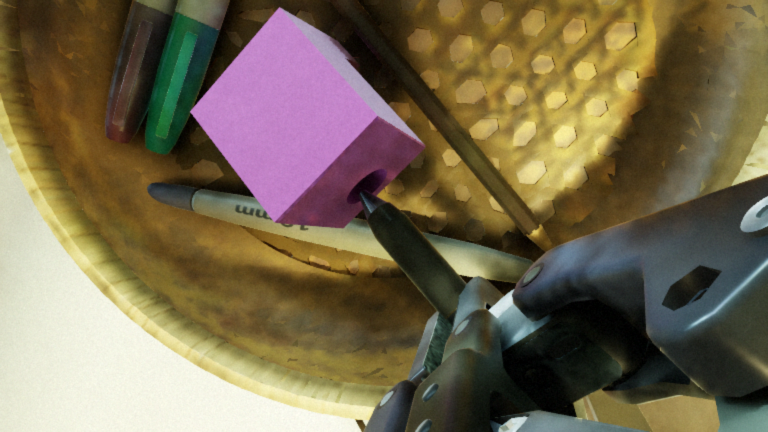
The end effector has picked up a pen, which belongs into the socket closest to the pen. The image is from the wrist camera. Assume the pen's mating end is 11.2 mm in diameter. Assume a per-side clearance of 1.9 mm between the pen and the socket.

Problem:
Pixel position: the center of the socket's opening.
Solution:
(367, 186)

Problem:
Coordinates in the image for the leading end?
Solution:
(361, 192)

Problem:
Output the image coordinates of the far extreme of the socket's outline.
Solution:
(372, 193)

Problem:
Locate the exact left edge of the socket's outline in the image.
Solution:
(347, 203)

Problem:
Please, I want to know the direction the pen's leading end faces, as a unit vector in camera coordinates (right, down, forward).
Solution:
[-0.62, -0.73, 0.29]

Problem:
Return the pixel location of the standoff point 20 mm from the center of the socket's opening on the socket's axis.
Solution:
(409, 236)

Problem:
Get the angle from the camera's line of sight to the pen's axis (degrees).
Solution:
70°

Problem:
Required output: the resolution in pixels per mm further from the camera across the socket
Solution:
1.2

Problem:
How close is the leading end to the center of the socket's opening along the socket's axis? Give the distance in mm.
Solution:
0.3 mm

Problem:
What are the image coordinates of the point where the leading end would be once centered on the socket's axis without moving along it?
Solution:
(367, 187)

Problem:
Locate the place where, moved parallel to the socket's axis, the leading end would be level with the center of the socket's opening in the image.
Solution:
(360, 191)

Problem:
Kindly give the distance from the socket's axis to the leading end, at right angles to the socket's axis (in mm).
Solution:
2.4 mm
